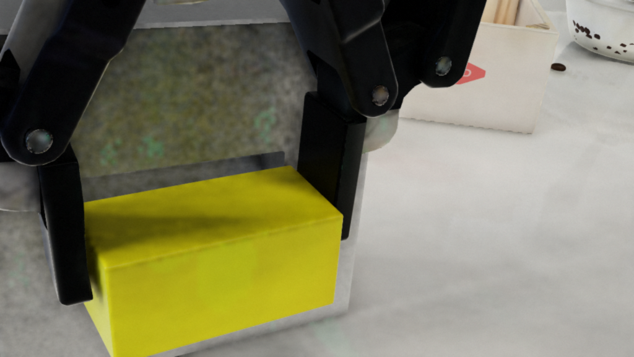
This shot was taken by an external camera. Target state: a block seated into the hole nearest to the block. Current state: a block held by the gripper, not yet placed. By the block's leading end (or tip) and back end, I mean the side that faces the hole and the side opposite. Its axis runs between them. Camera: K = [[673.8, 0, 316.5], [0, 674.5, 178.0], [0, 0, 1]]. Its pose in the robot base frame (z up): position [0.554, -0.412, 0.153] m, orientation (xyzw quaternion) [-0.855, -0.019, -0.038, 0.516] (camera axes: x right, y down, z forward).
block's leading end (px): [189, 227]
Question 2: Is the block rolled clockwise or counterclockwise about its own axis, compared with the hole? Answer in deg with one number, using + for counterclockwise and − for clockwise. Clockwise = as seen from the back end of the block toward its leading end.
0
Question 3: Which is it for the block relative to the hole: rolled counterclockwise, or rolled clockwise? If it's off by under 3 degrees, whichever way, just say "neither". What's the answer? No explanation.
neither
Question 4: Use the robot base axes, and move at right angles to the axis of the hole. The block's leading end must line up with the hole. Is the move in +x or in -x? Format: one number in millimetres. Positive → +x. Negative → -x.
+0.3
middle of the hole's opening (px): [181, 212]
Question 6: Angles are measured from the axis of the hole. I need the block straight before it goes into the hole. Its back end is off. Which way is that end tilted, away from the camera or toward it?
Away from the camera.
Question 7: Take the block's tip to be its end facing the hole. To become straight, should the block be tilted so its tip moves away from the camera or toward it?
It should be tilted so its tip moves away from the camera.
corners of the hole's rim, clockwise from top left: [60, 180], [286, 150], [280, 238], [70, 278]
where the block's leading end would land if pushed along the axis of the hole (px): [180, 212]
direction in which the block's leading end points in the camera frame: [-0.47, -0.48, 0.74]
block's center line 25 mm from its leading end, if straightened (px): [218, 279]
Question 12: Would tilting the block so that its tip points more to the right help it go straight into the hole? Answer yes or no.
yes
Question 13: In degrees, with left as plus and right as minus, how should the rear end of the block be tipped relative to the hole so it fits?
+2°
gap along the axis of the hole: 7.9 mm
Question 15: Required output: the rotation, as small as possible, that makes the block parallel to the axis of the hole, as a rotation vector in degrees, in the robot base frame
[-2, -1, -3]
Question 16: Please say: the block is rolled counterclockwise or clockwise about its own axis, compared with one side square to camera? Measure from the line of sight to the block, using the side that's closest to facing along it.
clockwise
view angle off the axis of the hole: 34 degrees
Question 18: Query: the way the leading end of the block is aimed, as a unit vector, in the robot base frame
[-0.47, 0.88, 0.04]
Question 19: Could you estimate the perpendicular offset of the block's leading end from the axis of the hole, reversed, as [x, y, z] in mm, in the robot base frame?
[0.3, 0.1, 0.0]
